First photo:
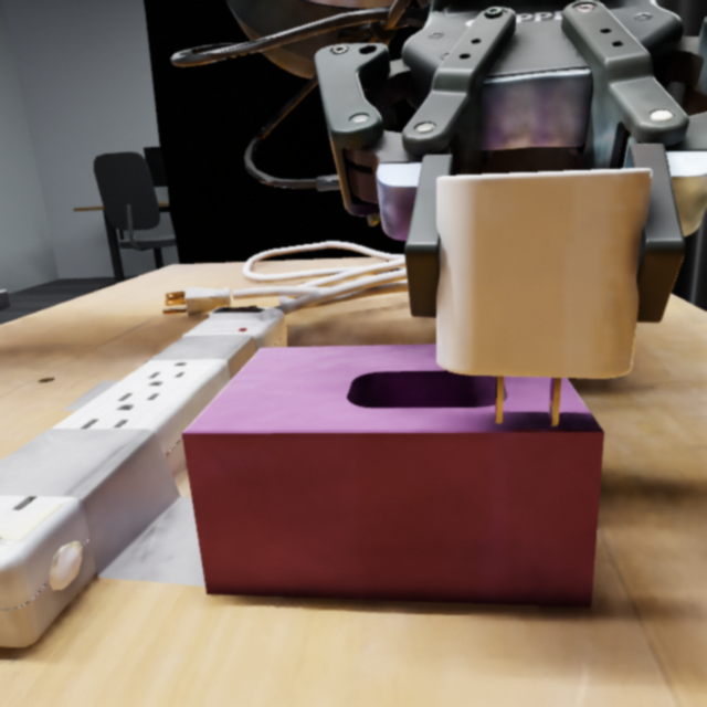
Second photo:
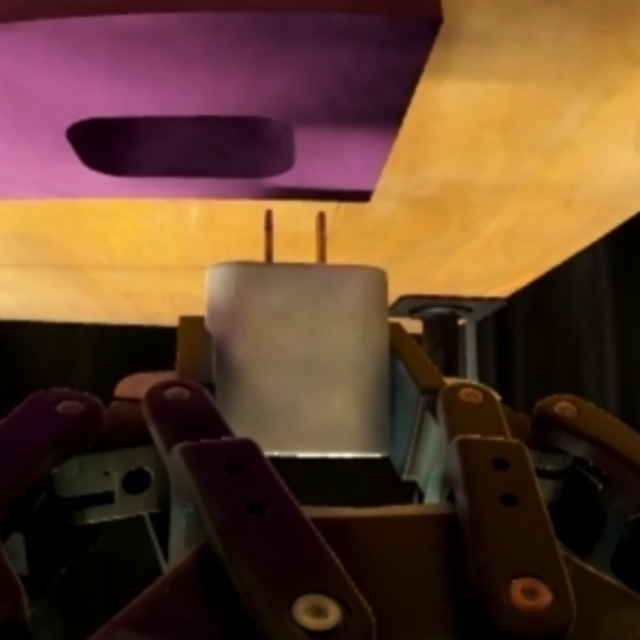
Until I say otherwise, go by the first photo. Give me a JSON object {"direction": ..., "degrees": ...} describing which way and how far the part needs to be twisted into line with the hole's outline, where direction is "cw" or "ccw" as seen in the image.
{"direction": "ccw", "degrees": 5}
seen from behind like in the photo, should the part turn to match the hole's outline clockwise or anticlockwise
anticlockwise
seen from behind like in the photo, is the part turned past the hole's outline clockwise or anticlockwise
clockwise
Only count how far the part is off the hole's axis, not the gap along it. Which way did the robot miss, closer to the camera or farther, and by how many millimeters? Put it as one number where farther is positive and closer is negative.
-29 mm
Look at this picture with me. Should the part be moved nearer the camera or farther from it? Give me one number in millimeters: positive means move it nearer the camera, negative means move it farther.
-29 mm
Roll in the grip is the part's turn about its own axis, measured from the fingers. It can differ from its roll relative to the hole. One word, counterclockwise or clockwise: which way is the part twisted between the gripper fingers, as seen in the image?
counterclockwise
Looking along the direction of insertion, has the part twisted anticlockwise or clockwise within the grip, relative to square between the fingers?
anticlockwise
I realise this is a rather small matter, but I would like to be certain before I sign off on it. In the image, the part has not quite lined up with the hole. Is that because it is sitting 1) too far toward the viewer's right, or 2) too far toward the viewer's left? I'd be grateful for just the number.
1
